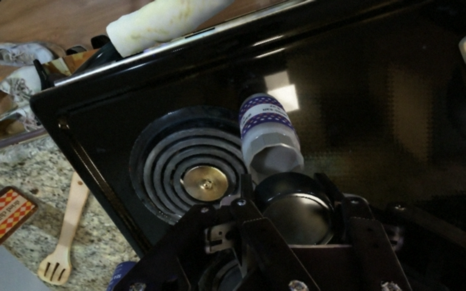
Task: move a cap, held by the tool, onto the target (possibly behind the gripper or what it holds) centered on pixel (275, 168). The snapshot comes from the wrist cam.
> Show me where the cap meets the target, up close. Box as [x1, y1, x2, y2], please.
[210, 100, 380, 270]
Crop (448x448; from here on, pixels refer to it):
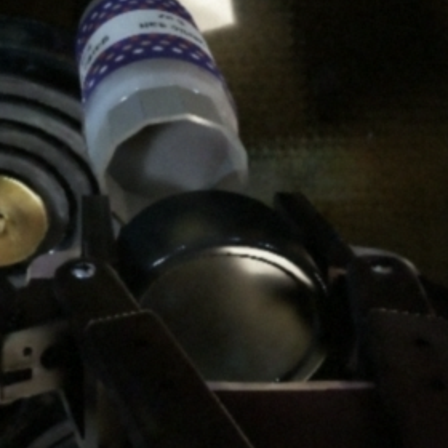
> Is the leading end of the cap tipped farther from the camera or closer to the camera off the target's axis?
farther
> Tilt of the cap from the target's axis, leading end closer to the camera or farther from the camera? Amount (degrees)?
6 degrees farther
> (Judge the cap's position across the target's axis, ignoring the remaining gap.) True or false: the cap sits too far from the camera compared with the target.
True
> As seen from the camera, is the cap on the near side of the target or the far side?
far
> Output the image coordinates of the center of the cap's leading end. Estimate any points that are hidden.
[202, 271]
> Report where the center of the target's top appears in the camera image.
[173, 180]
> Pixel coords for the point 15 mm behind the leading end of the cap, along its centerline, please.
[216, 313]
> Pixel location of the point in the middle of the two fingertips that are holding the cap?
[187, 225]
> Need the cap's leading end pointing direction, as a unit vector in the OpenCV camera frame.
[0.01, -0.38, 0.93]
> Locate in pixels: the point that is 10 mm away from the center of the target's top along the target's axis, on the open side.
[179, 203]
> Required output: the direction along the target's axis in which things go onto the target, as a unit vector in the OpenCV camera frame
[0.00, -0.47, 0.88]
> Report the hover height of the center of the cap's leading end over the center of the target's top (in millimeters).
23.4
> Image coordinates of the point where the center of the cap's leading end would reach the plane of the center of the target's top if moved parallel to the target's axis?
[185, 211]
